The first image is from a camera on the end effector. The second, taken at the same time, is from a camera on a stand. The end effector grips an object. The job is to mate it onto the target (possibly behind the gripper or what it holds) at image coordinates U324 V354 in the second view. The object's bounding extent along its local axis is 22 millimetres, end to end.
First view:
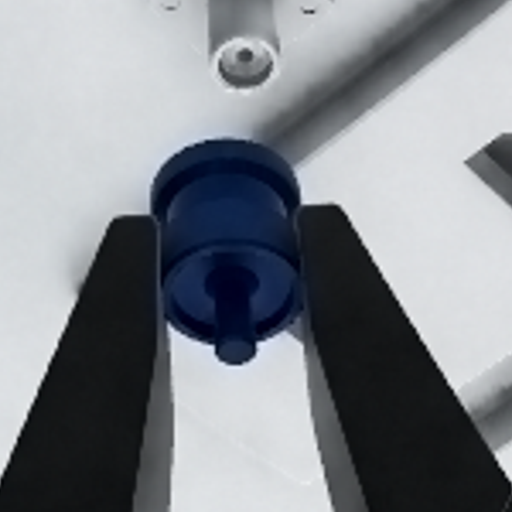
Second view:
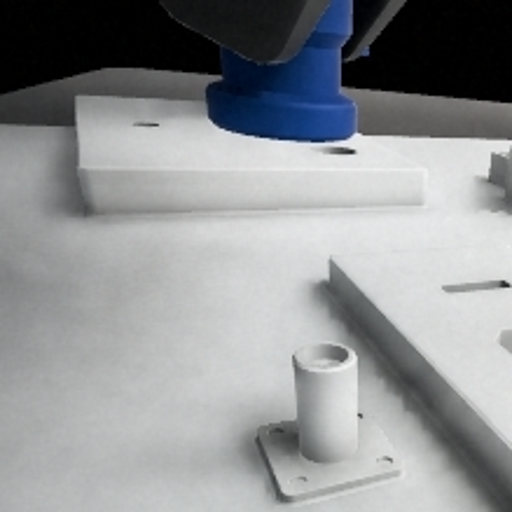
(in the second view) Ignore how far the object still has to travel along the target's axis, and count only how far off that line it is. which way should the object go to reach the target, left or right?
right

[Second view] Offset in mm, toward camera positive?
2.1 mm

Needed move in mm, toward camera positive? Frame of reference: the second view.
-2.1 mm
